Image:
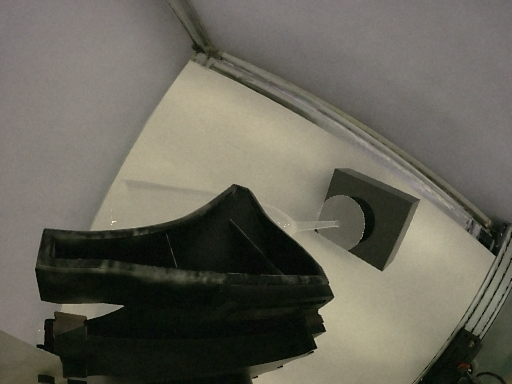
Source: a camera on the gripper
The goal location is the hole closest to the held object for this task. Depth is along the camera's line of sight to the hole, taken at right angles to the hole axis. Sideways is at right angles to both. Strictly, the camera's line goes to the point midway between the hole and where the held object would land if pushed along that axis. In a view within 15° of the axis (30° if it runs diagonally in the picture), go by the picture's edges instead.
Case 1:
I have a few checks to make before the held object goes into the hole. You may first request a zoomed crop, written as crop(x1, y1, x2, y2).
crop(250, 160, 450, 360)
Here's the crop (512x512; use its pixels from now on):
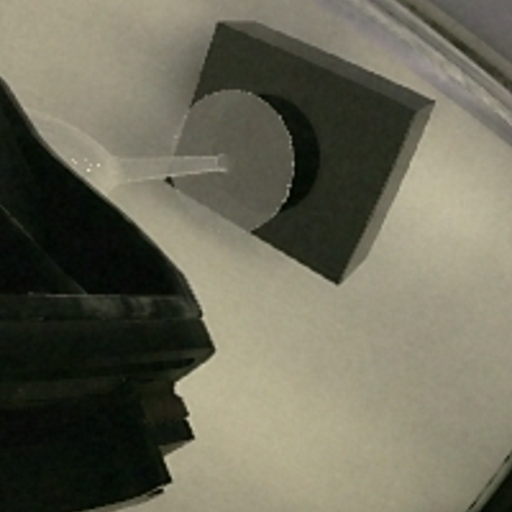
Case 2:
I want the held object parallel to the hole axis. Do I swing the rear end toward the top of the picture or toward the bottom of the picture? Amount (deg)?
7° down
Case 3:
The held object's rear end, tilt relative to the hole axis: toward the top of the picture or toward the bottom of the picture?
Up
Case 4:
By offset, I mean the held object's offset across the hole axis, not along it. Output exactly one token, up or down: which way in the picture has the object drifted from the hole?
up
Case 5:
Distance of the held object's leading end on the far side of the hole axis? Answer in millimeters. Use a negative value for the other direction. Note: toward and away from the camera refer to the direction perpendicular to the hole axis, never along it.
-13
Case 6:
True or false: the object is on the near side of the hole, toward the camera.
True
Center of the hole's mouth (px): (263, 154)
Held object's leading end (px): (230, 162)
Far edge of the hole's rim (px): (215, 172)
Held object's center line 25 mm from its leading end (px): (196, 164)
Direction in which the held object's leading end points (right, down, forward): [0.74, 0.05, 0.67]
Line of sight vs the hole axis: 27°
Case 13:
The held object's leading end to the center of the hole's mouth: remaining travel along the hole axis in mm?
Can't tell exactly at this size: roughly 35 to 69 mm. A closer look would help.
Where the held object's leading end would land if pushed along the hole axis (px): (284, 141)
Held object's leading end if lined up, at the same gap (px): (206, 175)
